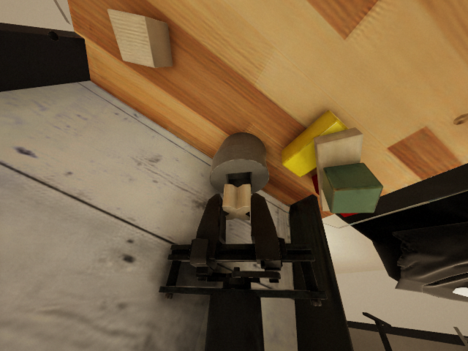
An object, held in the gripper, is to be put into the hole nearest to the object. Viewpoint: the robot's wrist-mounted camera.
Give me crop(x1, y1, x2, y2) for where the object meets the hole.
crop(190, 140, 290, 240)
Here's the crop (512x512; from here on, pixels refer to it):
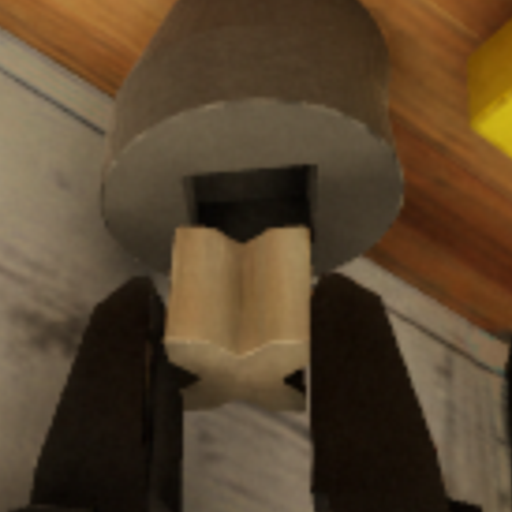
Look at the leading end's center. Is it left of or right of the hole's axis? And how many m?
0.003 m left
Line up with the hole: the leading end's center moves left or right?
right
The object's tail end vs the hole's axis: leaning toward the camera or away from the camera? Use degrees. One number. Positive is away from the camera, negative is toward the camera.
-5
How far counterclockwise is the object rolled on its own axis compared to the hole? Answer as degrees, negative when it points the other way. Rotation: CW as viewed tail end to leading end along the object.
-3
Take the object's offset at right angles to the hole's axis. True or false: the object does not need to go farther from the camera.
False
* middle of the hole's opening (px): [252, 211]
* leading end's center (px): [242, 266]
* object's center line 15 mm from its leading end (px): [240, 332]
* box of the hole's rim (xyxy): [180, 163, 317, 252]
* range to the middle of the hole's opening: 15.3 cm
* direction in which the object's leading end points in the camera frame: [0.04, -0.71, 0.70]
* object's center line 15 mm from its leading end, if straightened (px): [245, 335]
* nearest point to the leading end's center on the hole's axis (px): [257, 282]
